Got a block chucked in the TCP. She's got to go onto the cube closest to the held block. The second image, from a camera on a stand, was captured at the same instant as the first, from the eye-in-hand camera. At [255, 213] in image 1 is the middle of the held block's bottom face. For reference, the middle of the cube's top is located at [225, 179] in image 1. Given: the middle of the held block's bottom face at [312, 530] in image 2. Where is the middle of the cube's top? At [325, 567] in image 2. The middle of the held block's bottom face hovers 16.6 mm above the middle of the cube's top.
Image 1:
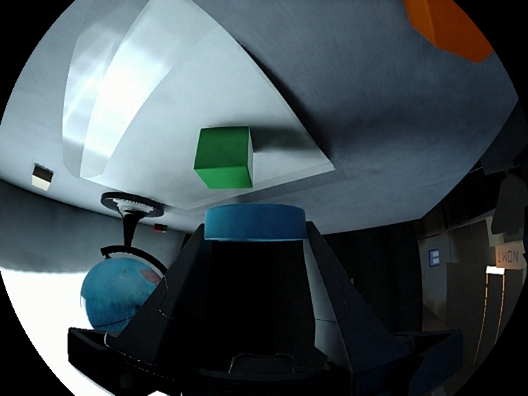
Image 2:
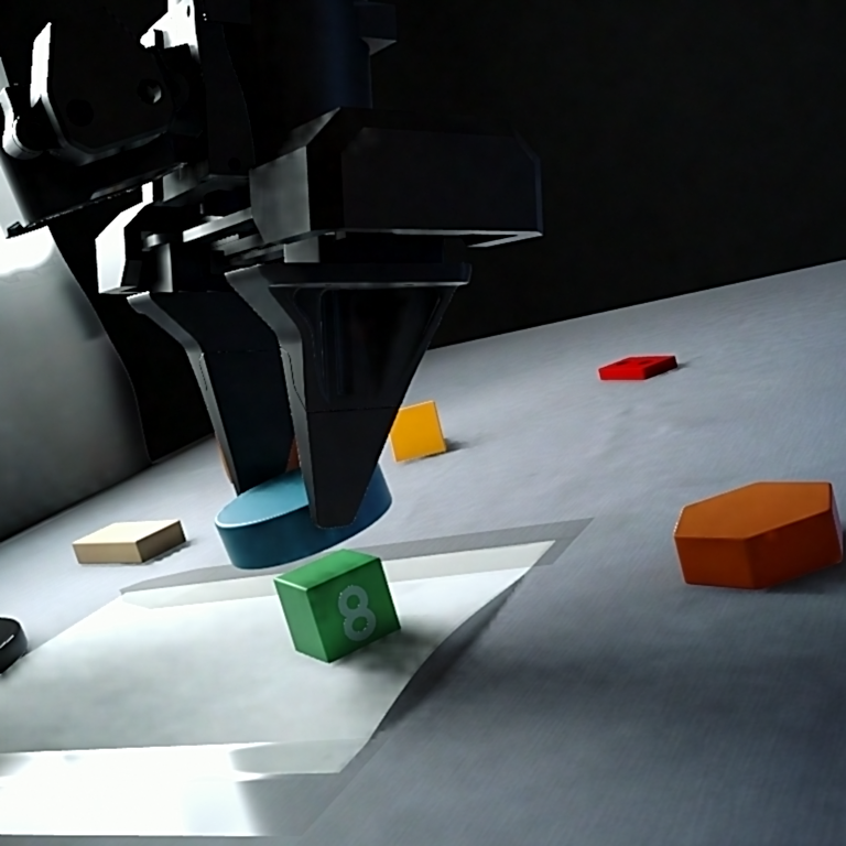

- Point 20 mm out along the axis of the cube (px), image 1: [223, 217]
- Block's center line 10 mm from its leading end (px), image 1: [255, 232]
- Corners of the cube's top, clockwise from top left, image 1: [192, 169], [248, 166], [253, 188], [208, 190]
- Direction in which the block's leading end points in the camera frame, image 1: [-0.01, -0.97, 0.24]
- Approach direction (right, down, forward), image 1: [-0.02, -0.95, 0.32]
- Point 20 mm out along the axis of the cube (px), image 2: [307, 508]
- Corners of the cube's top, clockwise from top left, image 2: [270, 578], [343, 546], [381, 556], [305, 590]
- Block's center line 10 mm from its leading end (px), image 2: [300, 500]
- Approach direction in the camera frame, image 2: [0.27, 0.95, 0.18]
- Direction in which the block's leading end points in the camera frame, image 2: [0.34, 0.92, 0.21]
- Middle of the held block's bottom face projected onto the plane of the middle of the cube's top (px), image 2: [328, 581]
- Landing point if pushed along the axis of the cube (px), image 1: [255, 183]
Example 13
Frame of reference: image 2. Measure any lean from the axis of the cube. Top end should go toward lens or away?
away
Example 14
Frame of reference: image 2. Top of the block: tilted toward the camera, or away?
Toward
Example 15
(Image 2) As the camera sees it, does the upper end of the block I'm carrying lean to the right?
No
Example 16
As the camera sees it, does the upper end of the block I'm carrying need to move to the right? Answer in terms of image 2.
Yes
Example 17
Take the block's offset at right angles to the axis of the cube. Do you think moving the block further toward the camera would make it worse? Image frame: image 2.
Yes
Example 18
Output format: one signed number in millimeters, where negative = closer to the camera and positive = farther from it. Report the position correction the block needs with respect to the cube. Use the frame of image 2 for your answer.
16.6
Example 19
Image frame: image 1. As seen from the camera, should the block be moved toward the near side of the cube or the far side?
near
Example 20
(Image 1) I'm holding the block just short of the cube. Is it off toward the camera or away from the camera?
It's off away from the camera.
